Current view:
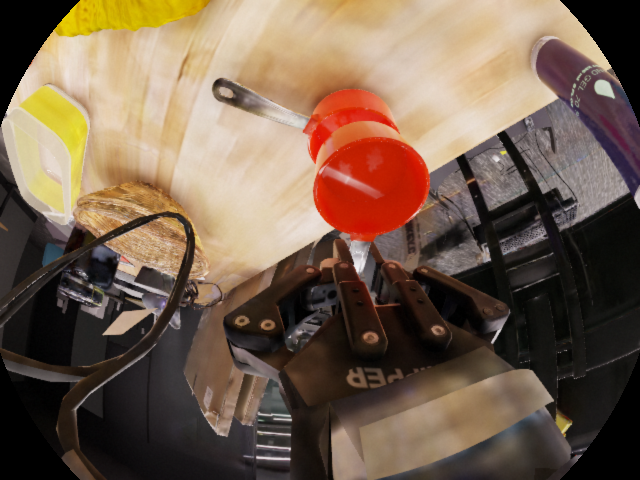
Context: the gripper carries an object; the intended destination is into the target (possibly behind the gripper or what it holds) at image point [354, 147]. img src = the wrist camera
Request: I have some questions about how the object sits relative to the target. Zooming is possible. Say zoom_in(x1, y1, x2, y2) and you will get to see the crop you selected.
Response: zoom_in(240, 40, 510, 310)
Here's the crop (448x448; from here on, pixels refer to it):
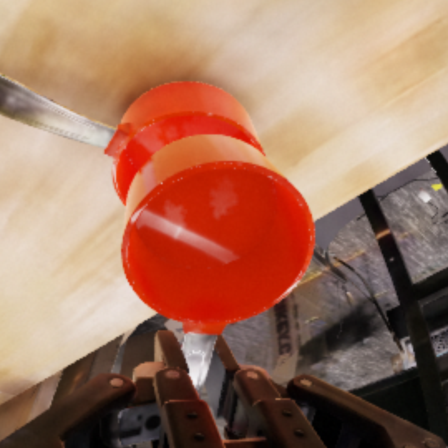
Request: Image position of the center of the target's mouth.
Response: [190, 178]
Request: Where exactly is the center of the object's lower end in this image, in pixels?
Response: [205, 207]
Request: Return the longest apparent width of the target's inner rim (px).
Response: 147 px
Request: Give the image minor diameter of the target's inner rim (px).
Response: 113 px
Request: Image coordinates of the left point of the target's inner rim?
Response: [117, 186]
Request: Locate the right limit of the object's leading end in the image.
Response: [280, 199]
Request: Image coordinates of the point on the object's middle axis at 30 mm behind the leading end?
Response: [221, 251]
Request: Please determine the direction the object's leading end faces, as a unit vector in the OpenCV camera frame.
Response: [-0.02, -0.71, 0.70]
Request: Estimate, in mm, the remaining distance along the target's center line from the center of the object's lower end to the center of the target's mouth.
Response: 35 mm
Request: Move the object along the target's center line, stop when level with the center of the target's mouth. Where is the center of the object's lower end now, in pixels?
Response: [199, 154]
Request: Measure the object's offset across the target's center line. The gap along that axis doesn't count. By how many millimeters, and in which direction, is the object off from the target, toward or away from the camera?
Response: 14 mm toward the camera
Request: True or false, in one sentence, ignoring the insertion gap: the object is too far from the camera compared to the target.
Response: False, it is not too far from the camera.
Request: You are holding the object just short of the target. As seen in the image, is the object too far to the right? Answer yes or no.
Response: Yes
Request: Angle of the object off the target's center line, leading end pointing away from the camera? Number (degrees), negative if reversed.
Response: +15
